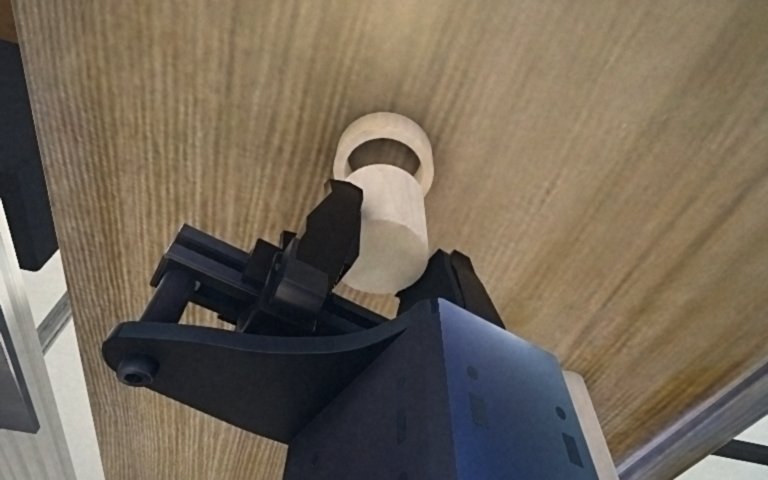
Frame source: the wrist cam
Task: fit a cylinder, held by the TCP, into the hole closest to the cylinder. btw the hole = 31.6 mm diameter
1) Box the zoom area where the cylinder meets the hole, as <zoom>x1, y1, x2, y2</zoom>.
<zoom>230, 30, 500, 300</zoom>
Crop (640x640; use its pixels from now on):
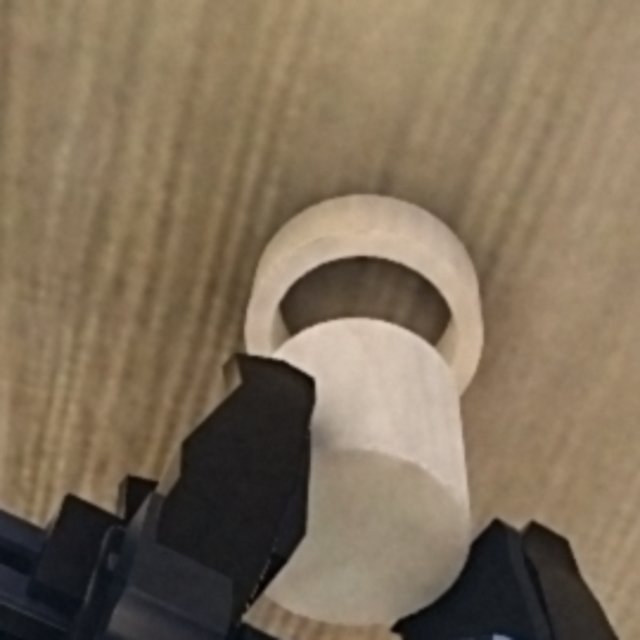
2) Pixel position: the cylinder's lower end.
(357, 407)
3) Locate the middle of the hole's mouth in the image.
(363, 342)
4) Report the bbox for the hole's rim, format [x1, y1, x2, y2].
[270, 257, 456, 419]
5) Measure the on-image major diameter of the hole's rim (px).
186 px
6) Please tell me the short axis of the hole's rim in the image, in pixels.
161 px
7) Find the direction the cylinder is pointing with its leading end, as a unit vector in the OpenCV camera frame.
[0.01, -0.61, 0.79]
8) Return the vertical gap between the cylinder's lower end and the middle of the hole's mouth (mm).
33.6 mm
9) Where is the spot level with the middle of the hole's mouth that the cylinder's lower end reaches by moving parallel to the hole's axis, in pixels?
(363, 294)
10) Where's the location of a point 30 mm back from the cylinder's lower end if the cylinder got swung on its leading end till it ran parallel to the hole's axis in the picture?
(349, 545)
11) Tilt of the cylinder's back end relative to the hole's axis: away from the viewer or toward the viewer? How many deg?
Toward, 1 degree
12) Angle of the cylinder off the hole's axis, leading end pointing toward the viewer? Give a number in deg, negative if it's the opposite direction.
-1
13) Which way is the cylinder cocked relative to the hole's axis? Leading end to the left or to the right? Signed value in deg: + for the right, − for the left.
-1
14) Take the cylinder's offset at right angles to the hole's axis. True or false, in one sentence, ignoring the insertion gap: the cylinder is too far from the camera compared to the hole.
False, it is not too far from the camera.
